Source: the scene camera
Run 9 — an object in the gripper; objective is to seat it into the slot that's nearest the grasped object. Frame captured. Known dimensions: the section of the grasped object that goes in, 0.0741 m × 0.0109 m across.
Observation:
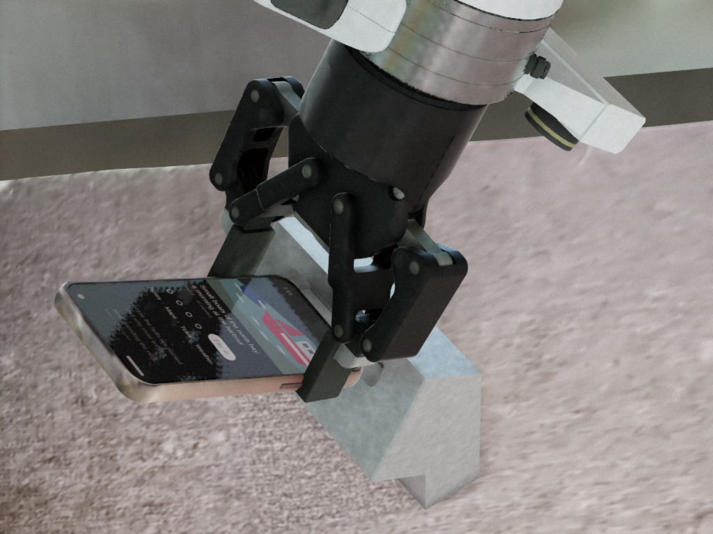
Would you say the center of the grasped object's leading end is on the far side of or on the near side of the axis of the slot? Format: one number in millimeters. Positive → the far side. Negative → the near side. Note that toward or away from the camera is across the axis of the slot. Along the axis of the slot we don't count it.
0
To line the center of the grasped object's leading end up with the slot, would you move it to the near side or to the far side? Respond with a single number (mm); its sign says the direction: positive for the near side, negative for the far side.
0
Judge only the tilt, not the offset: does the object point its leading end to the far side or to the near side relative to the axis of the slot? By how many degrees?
Far side, 1°
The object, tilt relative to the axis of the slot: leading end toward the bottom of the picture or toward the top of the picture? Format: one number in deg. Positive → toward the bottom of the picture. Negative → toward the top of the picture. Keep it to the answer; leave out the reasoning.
1
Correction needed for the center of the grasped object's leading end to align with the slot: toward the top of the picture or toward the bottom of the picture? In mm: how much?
Up, 1 mm
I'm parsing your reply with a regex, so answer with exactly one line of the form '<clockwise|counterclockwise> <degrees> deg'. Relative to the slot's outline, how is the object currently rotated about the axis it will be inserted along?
clockwise 3 deg
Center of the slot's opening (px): (331, 327)
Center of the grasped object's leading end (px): (325, 329)
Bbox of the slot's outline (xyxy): [279, 265, 385, 390]
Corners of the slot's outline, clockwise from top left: (291, 265), (385, 366), (372, 390), (279, 289)
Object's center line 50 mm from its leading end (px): (250, 333)
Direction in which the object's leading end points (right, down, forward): [0.69, -0.02, 0.72]
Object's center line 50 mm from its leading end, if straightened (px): (248, 335)
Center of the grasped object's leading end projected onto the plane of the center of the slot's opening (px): (331, 328)
